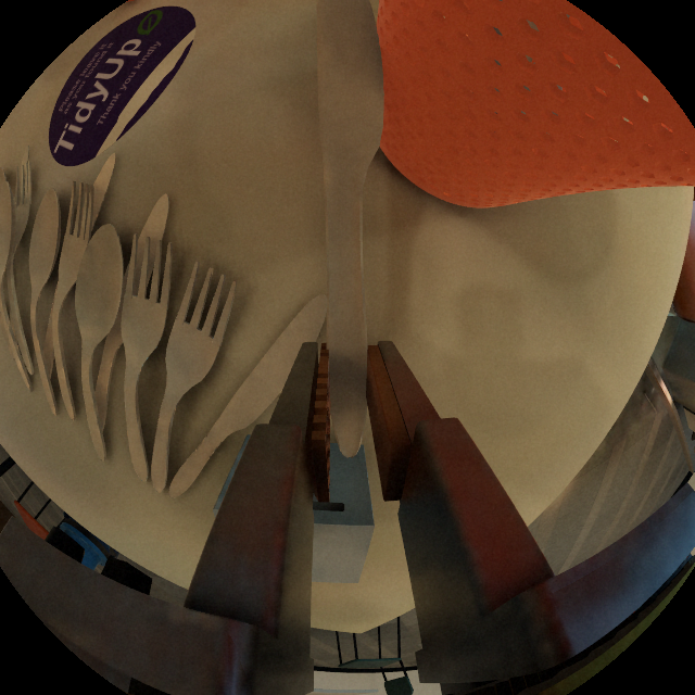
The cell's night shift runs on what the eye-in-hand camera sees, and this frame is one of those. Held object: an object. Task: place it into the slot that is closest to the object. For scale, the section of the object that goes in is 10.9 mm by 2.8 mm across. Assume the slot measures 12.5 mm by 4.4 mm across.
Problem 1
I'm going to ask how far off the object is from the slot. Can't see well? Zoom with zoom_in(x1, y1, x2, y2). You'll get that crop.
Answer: zoom_in(250, 370, 450, 570)
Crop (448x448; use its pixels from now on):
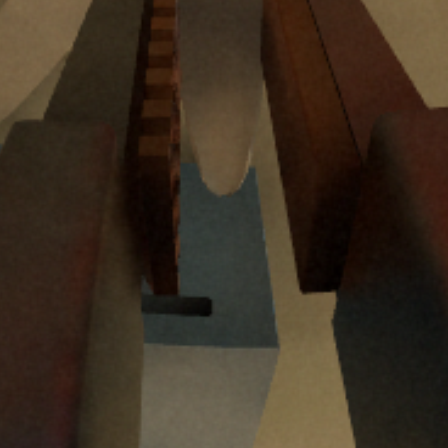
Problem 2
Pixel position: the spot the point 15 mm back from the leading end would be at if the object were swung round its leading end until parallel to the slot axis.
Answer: (234, 103)
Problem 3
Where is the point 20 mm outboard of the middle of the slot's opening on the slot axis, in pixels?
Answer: (180, 216)
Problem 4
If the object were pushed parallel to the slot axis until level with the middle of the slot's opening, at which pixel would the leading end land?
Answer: (210, 295)
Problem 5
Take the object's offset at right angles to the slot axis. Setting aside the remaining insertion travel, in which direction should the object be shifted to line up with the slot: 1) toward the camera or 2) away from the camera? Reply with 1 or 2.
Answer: 1
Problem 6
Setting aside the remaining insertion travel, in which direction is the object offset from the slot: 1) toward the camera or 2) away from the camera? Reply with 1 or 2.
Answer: 2
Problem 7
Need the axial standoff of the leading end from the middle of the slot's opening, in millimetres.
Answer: 23.2 mm
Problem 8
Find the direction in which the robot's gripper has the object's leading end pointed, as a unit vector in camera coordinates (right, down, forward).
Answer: [0.02, 0.92, 0.40]
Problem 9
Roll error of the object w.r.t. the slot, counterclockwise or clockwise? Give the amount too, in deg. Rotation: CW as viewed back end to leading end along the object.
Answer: Counterclockwise, 1°
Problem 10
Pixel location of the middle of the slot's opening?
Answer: (173, 305)
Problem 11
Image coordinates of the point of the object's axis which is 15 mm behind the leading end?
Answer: (221, 110)
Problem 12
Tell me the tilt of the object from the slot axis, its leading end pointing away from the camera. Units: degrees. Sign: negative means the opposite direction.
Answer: 7
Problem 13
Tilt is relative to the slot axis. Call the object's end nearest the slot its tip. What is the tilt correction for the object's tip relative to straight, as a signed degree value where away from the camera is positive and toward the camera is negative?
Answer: -7°
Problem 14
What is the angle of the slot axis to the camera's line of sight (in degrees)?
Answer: 41°
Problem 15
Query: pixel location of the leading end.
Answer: (224, 190)
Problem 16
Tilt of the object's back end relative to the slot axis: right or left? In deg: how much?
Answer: Left, 6°
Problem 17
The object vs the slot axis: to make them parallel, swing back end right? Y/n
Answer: Yes
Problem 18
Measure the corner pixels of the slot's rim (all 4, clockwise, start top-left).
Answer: (136, 292), (212, 297), (212, 316), (134, 312)
